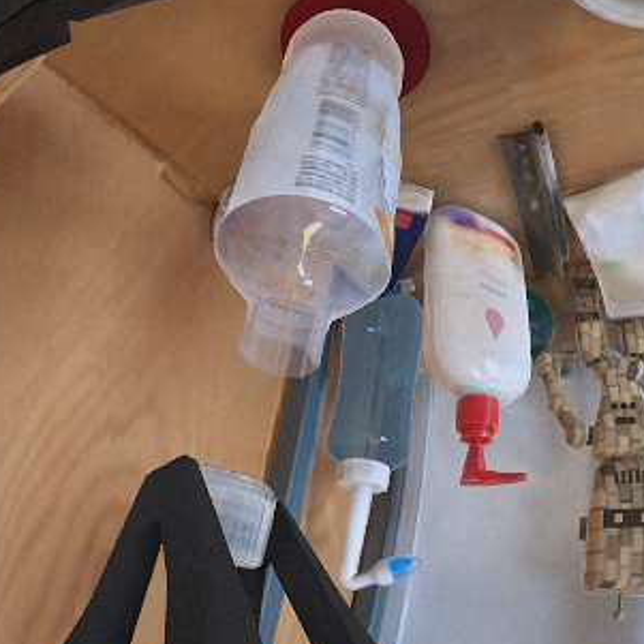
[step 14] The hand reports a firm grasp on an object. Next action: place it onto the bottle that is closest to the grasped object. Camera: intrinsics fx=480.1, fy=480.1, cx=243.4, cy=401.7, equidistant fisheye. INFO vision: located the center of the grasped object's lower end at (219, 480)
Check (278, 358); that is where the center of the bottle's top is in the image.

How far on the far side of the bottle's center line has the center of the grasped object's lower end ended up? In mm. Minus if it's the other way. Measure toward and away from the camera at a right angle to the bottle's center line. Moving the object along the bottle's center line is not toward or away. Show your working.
Leading end at (219, 480), bottle at (278, 358)
Gap along the axis ≈ 39.8 mm
Pushed straight on, it lands at (256, 342)
Its miss has a component of 10.5 px nearer to the camera
Scale that way ≈ 1.69 px/mm
Offset = 10.5 / 1.69 = 6.2 mm
Answer: -6.2
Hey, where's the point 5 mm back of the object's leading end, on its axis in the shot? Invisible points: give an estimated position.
(215, 499)
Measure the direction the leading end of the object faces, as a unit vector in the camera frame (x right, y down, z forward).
[0.22, -0.90, 0.38]
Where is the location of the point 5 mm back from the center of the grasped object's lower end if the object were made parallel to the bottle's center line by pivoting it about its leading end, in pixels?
(214, 499)
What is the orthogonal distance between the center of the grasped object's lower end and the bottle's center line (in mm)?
9.5 mm
